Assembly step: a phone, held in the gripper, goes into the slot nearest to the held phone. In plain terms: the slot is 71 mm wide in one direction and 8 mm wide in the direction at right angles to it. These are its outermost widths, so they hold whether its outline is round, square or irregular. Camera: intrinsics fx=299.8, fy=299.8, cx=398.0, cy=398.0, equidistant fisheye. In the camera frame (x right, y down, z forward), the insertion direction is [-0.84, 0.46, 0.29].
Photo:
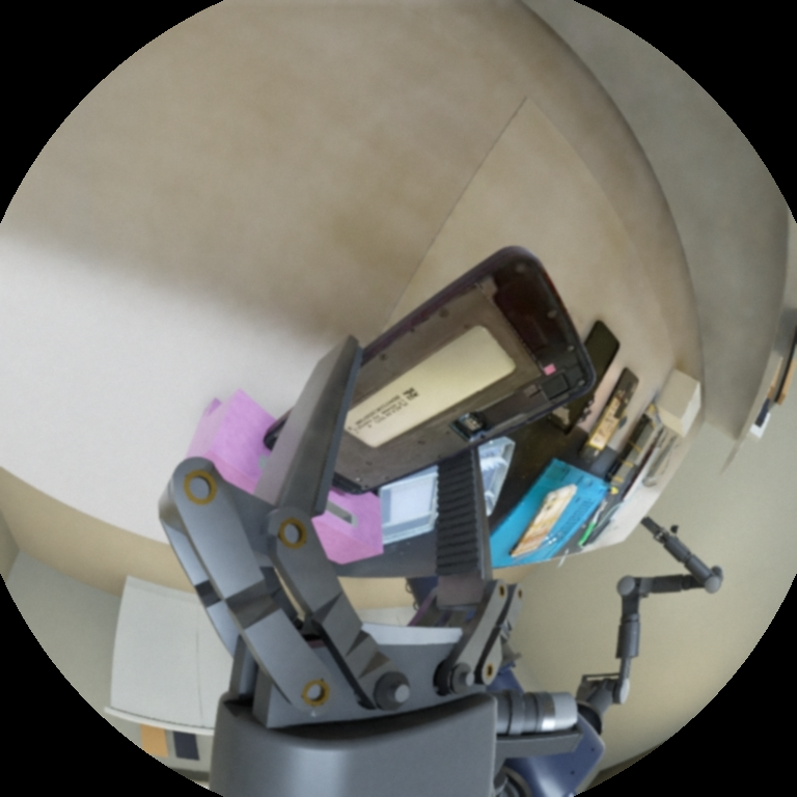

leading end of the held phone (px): (310, 468)
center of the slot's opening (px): (313, 496)
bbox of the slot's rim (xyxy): [266, 460, 351, 524]
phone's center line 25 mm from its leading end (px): (336, 454)
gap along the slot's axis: 7.7 mm
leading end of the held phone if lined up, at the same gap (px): (322, 492)
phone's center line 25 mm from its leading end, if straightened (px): (342, 452)
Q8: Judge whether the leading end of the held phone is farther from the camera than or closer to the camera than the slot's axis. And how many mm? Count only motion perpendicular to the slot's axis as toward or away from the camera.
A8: 0.6 mm closer
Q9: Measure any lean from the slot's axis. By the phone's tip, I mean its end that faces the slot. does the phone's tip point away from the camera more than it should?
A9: yes
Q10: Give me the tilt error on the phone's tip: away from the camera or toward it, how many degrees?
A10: Away from the camera, 13.5°
